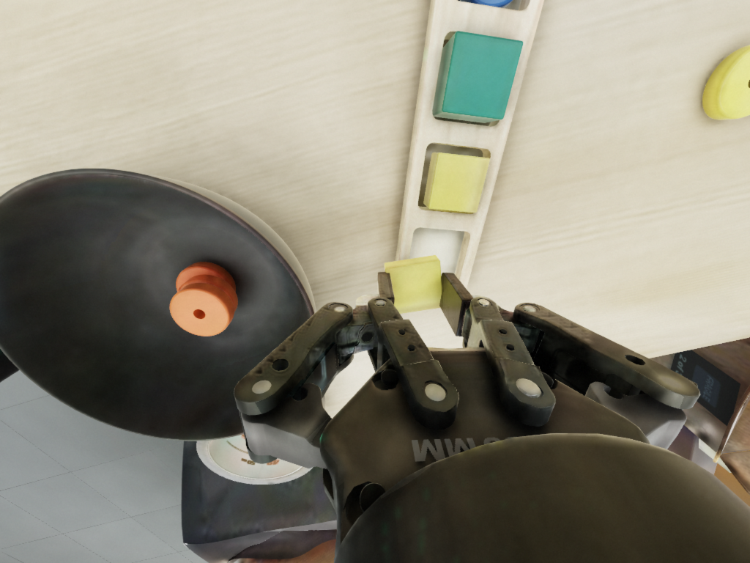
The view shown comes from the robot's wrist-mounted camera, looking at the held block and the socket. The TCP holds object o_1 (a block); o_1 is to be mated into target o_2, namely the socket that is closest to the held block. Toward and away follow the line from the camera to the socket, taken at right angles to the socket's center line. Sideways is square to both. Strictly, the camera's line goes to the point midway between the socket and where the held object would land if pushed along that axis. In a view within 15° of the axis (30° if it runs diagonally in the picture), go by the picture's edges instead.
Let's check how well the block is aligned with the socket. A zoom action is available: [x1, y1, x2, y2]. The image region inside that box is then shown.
[340, 180, 570, 410]
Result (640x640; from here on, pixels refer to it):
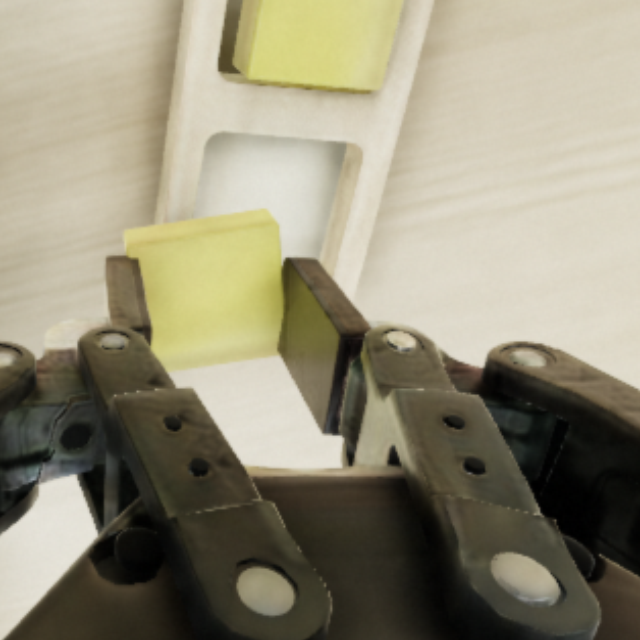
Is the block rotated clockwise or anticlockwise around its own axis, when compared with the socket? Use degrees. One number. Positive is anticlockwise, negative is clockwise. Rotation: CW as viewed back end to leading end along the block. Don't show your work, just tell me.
14.2
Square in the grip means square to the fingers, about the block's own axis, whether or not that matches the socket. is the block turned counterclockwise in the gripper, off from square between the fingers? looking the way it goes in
yes
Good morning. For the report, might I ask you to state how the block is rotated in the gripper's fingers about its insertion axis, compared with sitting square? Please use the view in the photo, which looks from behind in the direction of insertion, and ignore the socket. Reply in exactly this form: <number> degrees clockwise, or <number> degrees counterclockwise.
9.9 degrees counterclockwise
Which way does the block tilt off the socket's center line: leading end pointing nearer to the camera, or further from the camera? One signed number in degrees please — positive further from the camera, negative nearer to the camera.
2.0
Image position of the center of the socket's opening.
(271, 213)
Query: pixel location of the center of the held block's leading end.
(201, 282)
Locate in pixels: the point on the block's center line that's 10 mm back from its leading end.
(209, 301)
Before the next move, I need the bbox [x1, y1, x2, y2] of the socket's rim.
[182, 130, 367, 289]
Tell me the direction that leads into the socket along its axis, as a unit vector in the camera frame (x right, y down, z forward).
[-0.05, -0.43, 0.90]
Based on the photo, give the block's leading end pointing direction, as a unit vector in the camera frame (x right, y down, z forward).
[-0.03, -0.40, 0.92]
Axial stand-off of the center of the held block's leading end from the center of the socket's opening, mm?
21.4 mm
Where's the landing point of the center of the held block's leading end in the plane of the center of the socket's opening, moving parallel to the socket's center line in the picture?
(187, 246)
